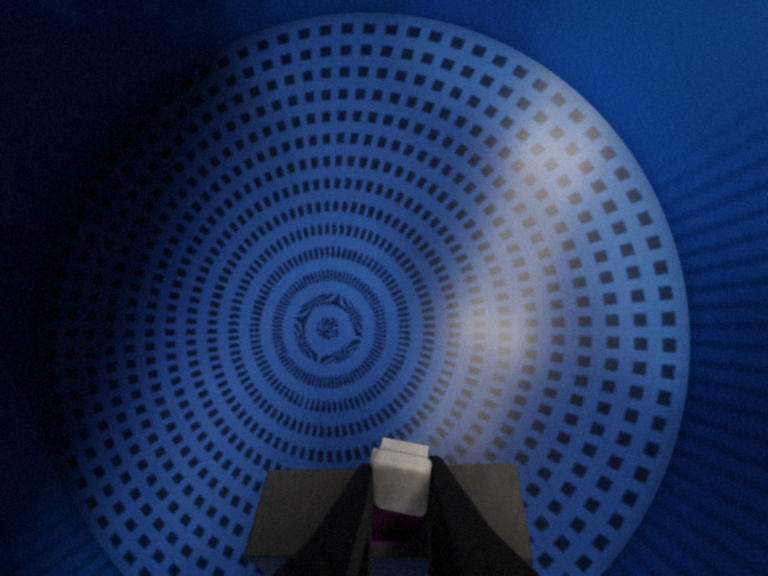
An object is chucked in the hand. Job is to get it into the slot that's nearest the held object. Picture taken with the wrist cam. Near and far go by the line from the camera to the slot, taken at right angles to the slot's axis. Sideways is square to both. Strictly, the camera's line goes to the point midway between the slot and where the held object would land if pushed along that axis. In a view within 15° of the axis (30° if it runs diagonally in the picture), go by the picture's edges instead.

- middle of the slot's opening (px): (386, 525)
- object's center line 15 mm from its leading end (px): (402, 472)
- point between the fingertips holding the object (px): (400, 479)
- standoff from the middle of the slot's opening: 0.87 cm
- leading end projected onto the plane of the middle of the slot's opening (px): (407, 514)
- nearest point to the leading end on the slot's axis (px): (380, 512)

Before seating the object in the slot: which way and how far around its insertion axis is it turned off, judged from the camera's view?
clockwise 8°

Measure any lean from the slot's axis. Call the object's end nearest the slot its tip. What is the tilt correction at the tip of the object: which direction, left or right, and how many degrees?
Right, 11°

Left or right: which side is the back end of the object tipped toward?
Right

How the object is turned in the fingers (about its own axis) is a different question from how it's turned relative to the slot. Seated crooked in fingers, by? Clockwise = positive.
+10°
